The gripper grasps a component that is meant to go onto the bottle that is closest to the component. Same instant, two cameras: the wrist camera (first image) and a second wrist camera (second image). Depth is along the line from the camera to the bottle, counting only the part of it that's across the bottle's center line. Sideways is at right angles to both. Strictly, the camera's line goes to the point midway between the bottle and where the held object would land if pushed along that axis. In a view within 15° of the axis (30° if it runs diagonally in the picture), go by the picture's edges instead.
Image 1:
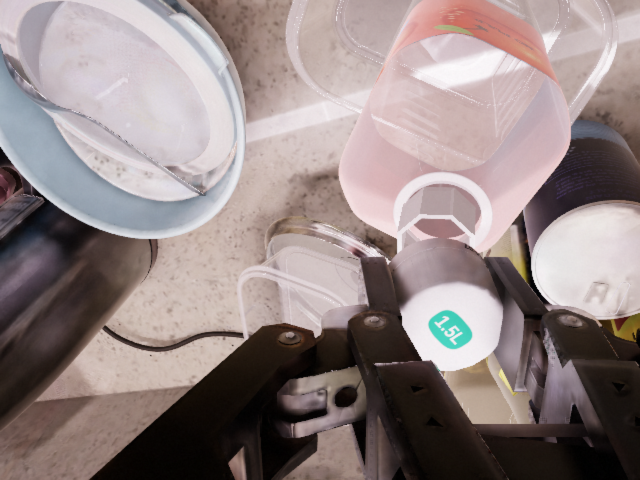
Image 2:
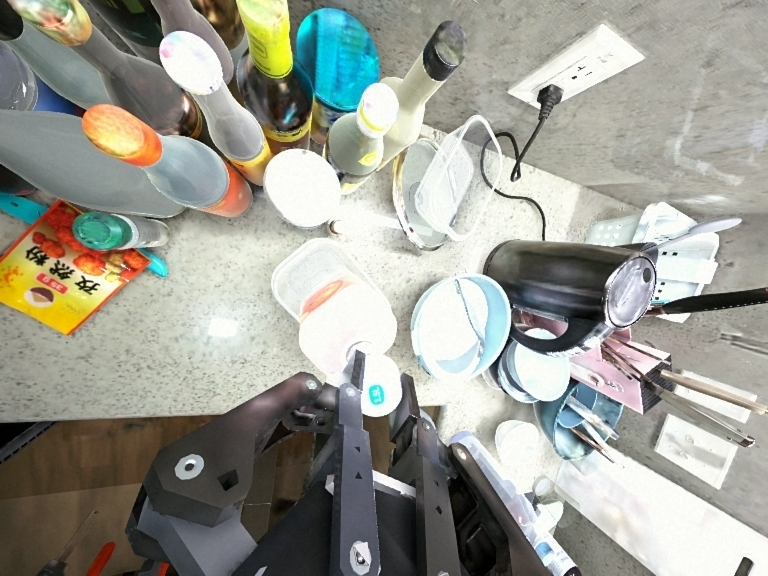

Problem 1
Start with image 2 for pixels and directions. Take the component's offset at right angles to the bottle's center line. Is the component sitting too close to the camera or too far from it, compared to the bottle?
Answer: Too close
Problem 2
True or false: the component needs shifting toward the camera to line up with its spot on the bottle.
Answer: False
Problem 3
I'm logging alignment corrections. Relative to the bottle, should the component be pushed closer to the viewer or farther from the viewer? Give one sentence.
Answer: It should be pushed farther from the viewer.
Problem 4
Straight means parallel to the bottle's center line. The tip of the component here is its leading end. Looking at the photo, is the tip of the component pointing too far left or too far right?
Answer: It's pointing too far right.
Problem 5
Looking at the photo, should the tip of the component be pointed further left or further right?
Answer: It should be pointed further left.
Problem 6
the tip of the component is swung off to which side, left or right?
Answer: right
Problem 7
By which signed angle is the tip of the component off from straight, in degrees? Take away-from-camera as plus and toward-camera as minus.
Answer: +8°
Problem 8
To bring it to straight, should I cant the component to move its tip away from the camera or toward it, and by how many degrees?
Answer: Tip toward the camera, 8°
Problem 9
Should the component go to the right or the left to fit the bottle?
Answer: It should go to the left.
